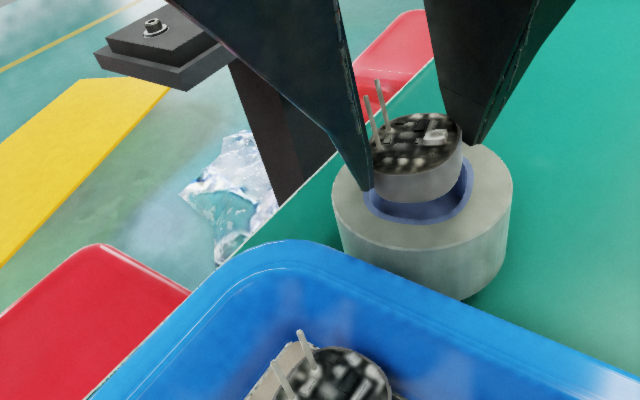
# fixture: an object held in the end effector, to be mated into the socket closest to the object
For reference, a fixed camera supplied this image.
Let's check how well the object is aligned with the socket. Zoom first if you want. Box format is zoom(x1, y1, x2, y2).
zoom(300, 70, 510, 280)
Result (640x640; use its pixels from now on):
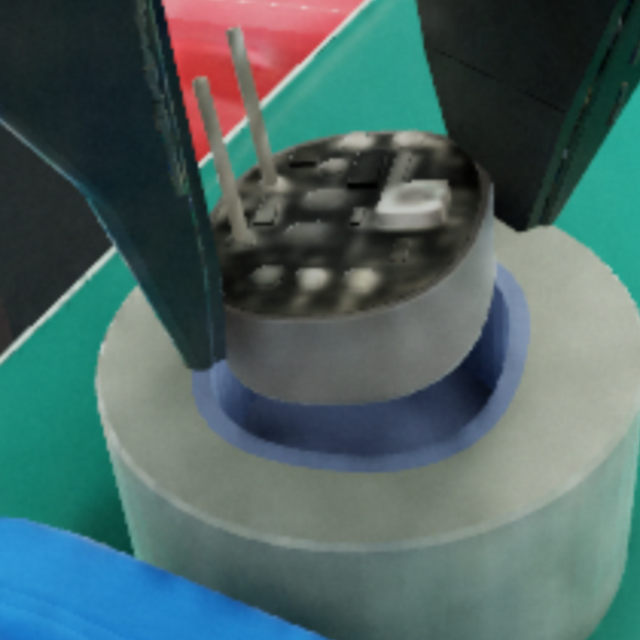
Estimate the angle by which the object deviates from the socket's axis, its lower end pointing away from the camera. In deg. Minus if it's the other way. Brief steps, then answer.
If it were straight, the object would be seen about 50° from end-on
It's seen about 52° from end-on
Its top leans 52 - 50 = 2° away from the camera, so its lower end points toward the camera
=> -2
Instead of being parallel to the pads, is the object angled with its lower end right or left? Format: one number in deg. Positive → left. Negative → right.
0
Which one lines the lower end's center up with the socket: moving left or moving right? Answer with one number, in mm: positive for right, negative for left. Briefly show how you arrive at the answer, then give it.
Lower end at (358, 311), socket at (358, 341)
Gap along the axis ≈ 4.1 mm
Pushed straight in, it lands at (361, 346)
Its miss has a component of 1.9 px right
Scale that way ≈ 11.09 px/mm
Offset = 1.9 / 11.09 = 0.2 mm
=> -0.2
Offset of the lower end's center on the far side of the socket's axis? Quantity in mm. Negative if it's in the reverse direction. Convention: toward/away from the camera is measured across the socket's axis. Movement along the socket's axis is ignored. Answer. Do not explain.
-0.6
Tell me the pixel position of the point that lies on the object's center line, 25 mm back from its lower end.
(305, 67)
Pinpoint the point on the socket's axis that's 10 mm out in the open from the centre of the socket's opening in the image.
(352, 256)
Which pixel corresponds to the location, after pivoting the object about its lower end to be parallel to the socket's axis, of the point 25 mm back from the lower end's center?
(341, 67)
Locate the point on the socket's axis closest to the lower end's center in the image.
(356, 307)
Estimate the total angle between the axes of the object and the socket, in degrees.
7°
